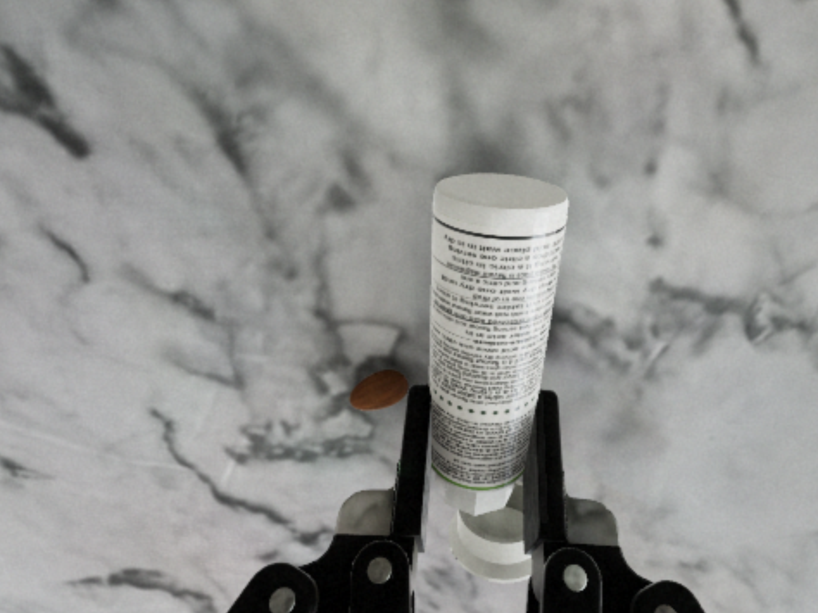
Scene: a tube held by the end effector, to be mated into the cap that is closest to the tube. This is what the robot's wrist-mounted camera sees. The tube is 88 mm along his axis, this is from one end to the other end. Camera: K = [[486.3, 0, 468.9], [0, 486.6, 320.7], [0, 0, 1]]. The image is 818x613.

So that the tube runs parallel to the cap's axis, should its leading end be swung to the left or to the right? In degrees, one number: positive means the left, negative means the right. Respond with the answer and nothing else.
-2.3
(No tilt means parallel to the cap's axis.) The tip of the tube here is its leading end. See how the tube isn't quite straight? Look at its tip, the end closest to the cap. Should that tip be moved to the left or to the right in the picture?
Right
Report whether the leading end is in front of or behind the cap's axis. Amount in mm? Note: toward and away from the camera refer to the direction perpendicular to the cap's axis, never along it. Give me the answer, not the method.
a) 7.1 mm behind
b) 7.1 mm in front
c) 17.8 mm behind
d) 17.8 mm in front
b
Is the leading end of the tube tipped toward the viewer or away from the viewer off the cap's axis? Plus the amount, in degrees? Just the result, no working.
5.8 deg away
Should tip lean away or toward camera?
toward
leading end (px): (475, 482)
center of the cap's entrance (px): (502, 507)
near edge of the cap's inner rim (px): (501, 538)
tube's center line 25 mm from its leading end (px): (481, 418)
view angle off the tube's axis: 42.2 deg
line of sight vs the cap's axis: 45.7 deg
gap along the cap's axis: 15.8 mm
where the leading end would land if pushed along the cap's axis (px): (473, 522)
